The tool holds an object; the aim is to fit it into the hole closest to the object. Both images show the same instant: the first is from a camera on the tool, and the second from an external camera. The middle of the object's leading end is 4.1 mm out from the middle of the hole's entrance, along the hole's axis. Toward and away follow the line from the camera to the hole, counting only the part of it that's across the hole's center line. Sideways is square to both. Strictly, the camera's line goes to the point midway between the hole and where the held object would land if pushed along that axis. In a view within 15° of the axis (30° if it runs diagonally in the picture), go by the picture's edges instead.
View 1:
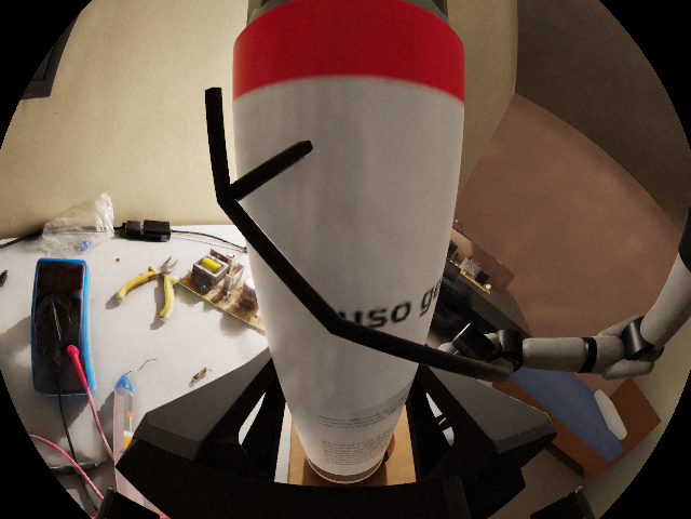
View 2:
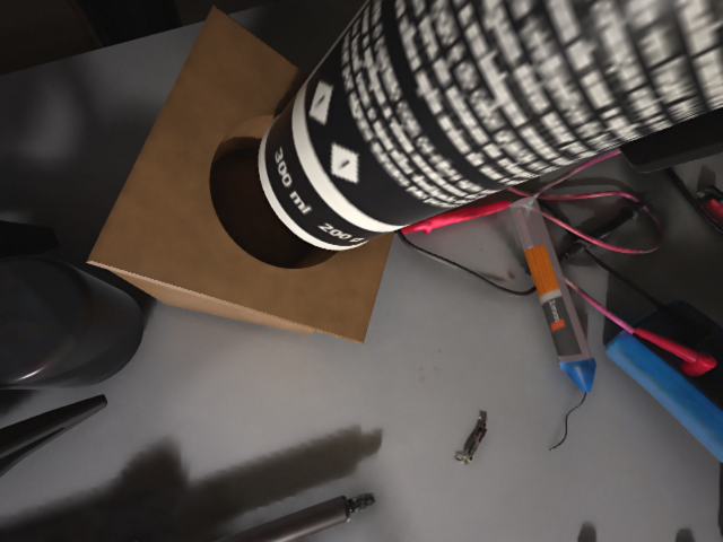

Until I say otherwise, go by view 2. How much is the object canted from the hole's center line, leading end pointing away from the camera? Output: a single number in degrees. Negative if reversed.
-8

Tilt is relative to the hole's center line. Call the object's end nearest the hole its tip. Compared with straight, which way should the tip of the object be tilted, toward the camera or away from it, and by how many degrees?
Away from the camera, 8°

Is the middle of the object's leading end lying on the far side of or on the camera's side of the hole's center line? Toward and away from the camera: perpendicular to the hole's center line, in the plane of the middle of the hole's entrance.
far side

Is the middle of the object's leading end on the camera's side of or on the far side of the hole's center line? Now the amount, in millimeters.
13 mm to the far side

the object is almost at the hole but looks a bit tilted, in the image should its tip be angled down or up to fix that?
its tip should be angled up.

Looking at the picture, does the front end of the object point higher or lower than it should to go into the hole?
lower
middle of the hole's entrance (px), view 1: (357, 439)
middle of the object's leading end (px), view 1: (345, 448)
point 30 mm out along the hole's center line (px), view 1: (359, 417)
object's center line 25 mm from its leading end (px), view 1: (345, 436)
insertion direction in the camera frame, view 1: [-0.03, 0.95, 0.31]
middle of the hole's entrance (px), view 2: (292, 192)
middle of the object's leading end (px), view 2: (328, 180)
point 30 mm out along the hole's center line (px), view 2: (331, 167)
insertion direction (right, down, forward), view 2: [-0.54, 0.03, 0.84]
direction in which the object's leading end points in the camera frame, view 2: [-0.60, 0.16, 0.78]
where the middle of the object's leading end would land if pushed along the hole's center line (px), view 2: (323, 183)
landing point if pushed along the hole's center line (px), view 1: (344, 451)
